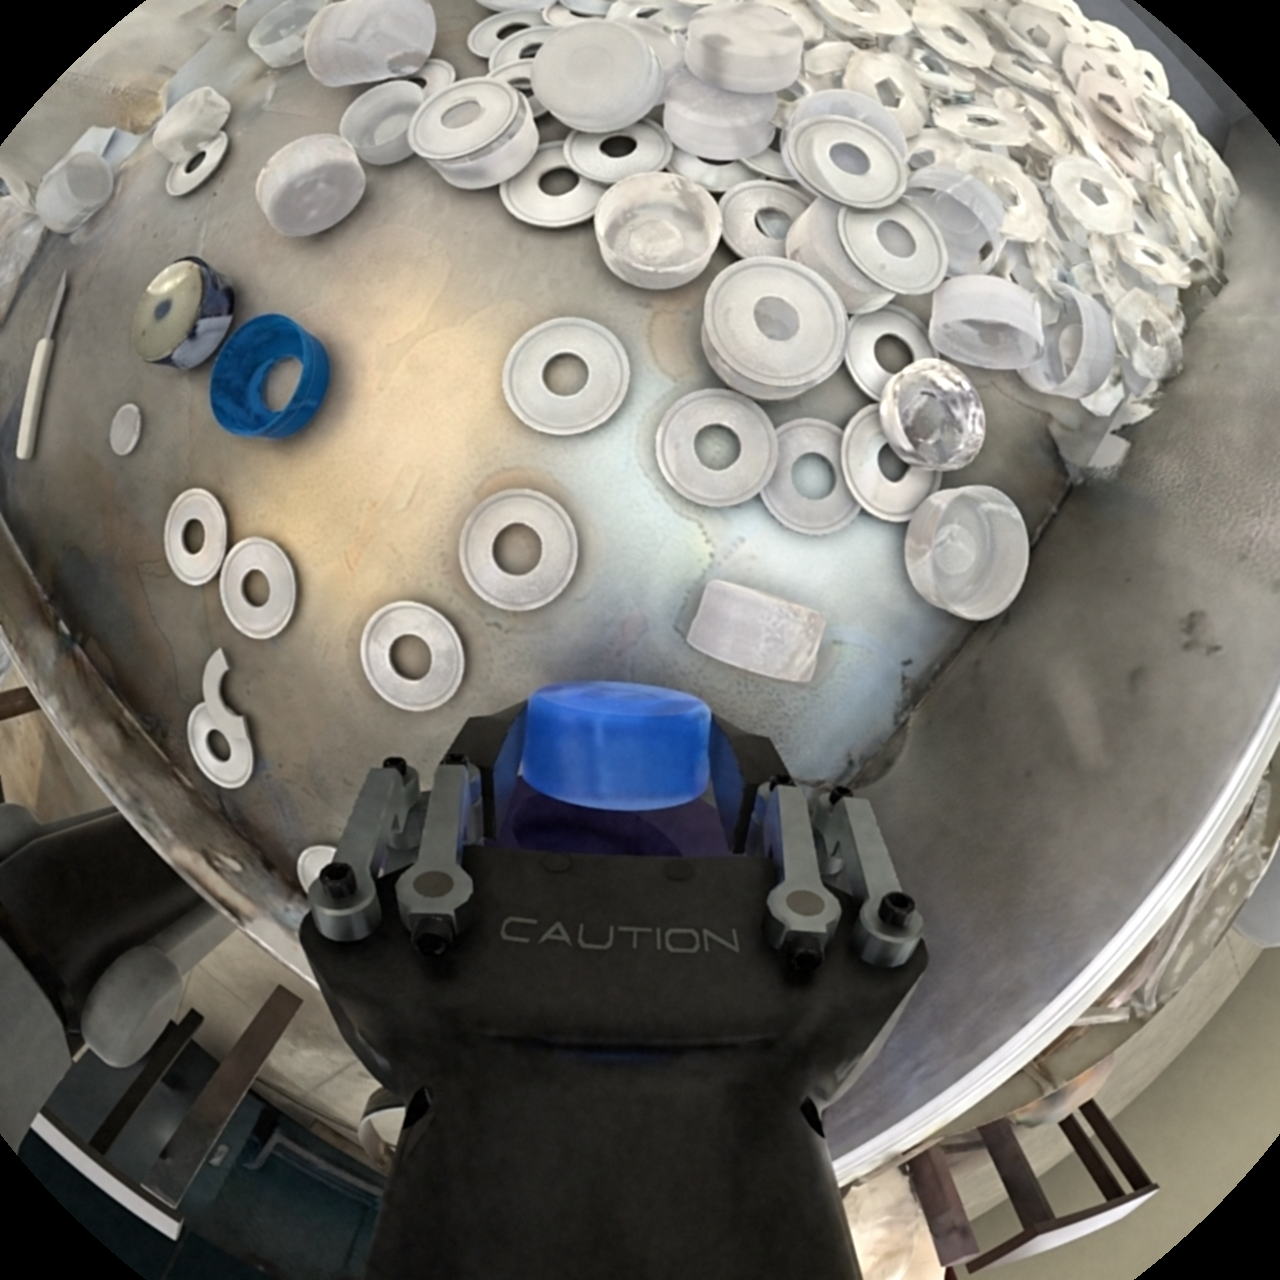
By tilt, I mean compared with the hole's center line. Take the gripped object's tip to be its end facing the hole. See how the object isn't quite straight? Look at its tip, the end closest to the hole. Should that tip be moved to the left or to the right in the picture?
Left
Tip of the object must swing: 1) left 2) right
1
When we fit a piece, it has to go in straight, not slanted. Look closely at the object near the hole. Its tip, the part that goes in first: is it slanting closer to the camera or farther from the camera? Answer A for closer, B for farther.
A
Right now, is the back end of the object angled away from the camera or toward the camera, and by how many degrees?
Away from the camera, 3 degrees
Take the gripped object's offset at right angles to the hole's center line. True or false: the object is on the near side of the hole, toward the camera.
False
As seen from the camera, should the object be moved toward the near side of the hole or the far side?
near
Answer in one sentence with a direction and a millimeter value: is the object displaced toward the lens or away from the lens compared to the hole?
It is displaced 2.0 mm away from the lens.
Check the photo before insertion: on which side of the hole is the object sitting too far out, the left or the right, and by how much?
The left, 4.2 mm
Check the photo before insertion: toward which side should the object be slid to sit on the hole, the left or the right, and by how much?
The right, 4.2 mm
